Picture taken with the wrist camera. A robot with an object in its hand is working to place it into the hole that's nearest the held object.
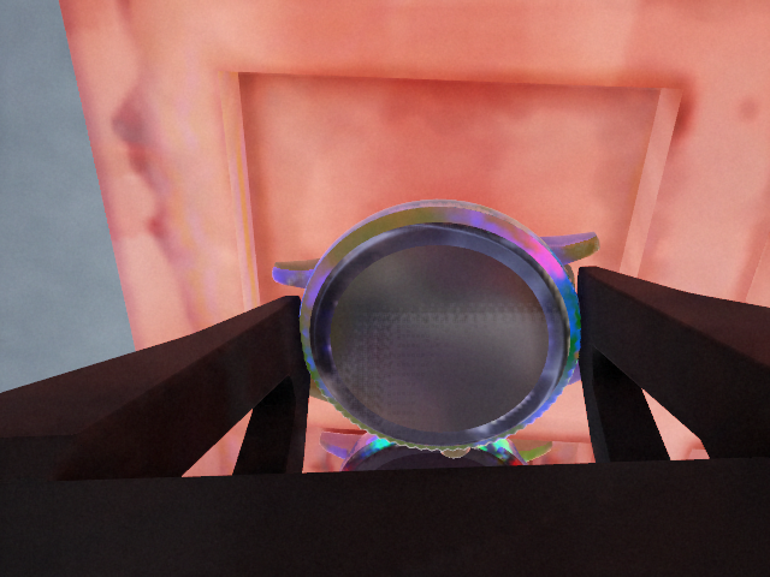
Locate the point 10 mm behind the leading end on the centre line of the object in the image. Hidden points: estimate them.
[438, 340]
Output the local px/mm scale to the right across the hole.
6.1
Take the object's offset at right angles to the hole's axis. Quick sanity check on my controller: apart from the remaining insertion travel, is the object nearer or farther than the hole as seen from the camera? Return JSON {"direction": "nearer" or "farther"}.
{"direction": "farther"}
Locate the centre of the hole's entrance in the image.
[437, 236]
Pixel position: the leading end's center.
[439, 308]
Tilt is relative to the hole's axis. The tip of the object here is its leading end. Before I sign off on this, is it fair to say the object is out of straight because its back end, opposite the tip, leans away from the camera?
No
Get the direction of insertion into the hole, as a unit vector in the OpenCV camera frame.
[0.08, -0.62, 0.78]
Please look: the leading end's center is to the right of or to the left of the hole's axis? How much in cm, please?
Right, 0.1 cm
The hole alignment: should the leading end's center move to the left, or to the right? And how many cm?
Left, 0.1 cm
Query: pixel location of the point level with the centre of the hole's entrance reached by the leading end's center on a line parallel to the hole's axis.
[441, 269]
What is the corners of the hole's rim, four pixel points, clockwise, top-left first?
[212, 68], [684, 86], [617, 371], [248, 350]
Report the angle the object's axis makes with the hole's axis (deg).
11.1°
